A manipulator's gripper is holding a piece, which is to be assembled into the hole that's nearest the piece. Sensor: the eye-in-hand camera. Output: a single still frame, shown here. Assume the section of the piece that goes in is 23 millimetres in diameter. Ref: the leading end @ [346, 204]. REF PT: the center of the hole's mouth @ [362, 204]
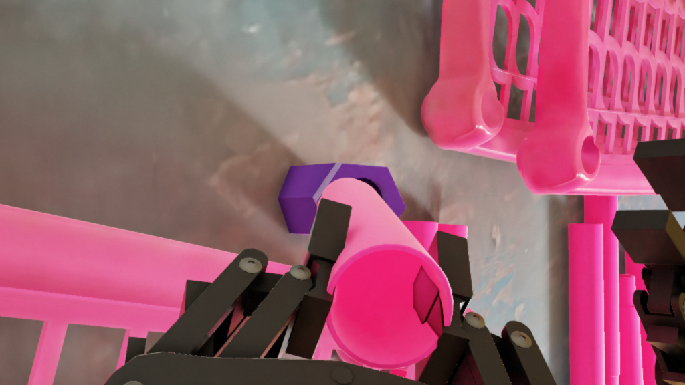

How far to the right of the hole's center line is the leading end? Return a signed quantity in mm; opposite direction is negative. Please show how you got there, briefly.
Leading end at [346, 204], hole at [362, 204]
Gap along the axis ≈ 32.5 mm
Pushed straight in, it lands at [339, 200]
Its miss has a component of 23.1 px left
Scale that way ≈ 2.16 px/mm
Offset = 23.1 / 2.16 = 10.7 mm
Answer: -10.7
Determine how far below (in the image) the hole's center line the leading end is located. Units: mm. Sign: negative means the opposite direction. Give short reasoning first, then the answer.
Leading end at [346, 204], hole at [362, 204]
Gap along the axis ≈ 32.5 mm
Pushed straight in, it lands at [339, 200]
Its miss has a component of 3.8 px toward the top of the picture
Scale that way ≈ 2.17 px/mm
Offset = 3.8 / 2.17 = 1.8 mm
Answer: -1.8
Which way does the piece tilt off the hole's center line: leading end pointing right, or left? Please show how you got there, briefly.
Leading end at [346, 204]
50 mm back along its center line: [354, 222]
If it were straight, that would be at [362, 213]
The difference has a component of 8.7 px left
At about 2.82 px/mm, that's 8.7 / 2.82 = 3.1 mm
Its back end leans asin(3.1 / 50) = 4° that way, so its leading end points right
Answer: Right
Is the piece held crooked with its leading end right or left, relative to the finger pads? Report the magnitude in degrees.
0 degrees
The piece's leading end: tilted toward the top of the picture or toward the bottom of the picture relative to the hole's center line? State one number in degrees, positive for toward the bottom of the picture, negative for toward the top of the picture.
-4
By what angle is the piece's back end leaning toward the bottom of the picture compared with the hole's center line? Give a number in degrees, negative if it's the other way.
+4
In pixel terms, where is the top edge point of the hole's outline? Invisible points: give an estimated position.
[362, 177]
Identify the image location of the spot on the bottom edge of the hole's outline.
[362, 230]
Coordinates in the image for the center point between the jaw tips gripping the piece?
[383, 253]
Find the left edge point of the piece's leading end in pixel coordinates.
[319, 204]
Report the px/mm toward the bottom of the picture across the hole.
2.2
